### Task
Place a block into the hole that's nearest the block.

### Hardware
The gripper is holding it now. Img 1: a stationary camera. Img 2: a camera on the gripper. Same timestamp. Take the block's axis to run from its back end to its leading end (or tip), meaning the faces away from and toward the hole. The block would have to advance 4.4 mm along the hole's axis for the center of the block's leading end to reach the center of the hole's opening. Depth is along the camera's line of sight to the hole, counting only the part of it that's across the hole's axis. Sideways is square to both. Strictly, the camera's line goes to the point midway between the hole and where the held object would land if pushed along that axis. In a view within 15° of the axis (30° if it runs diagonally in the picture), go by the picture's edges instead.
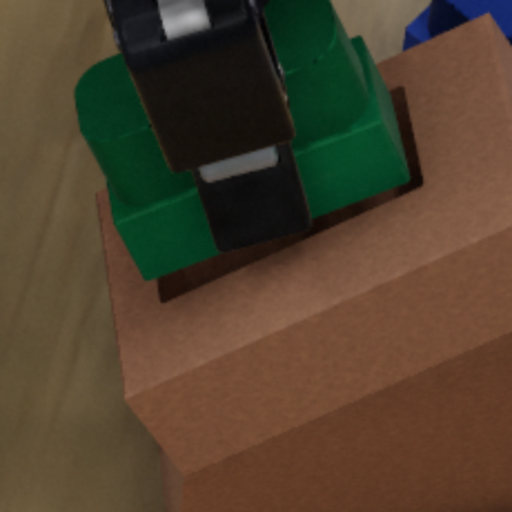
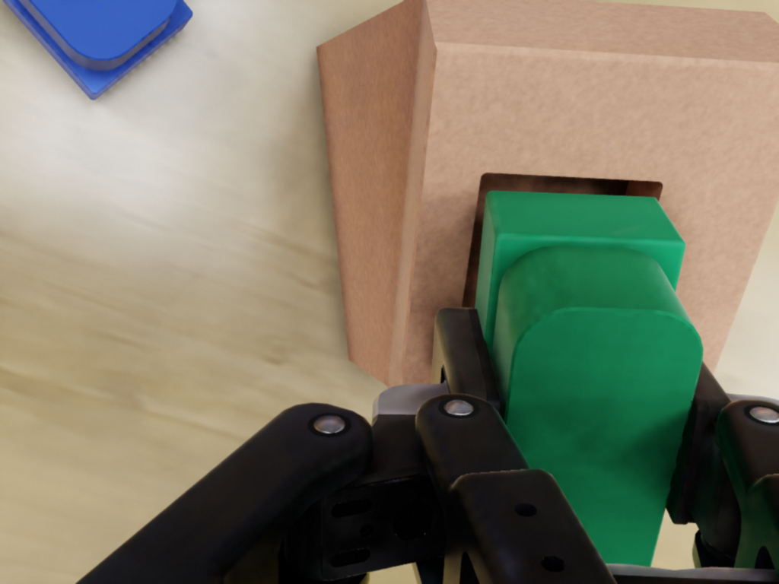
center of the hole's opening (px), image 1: [282, 194]
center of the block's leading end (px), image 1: [268, 187]
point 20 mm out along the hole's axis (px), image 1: [241, 137]
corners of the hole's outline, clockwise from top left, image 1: [145, 202], [403, 84], [424, 185], [160, 304]
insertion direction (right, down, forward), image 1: [0.44, 0.62, 0.65]
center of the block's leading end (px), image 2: [550, 340]
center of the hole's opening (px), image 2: [542, 321]
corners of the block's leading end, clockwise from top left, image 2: [486, 189], [658, 196], [604, 467], [459, 462]
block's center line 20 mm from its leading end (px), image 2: [566, 400]
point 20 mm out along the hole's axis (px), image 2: [560, 387]
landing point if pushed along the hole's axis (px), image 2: [546, 327]
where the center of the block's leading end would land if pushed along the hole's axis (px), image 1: [277, 200]
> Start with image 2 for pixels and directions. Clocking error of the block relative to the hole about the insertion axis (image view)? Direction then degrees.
CCW 2 deg
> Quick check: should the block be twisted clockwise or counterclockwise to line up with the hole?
clockwise
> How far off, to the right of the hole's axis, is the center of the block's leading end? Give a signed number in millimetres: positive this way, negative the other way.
+0.5
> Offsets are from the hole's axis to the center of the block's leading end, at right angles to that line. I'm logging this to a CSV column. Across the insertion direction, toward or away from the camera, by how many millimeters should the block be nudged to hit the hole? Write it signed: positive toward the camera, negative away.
1.7
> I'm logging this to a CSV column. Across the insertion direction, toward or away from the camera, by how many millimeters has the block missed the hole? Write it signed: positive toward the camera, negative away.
-1.7
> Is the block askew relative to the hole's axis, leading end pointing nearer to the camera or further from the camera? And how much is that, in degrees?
further, 7°
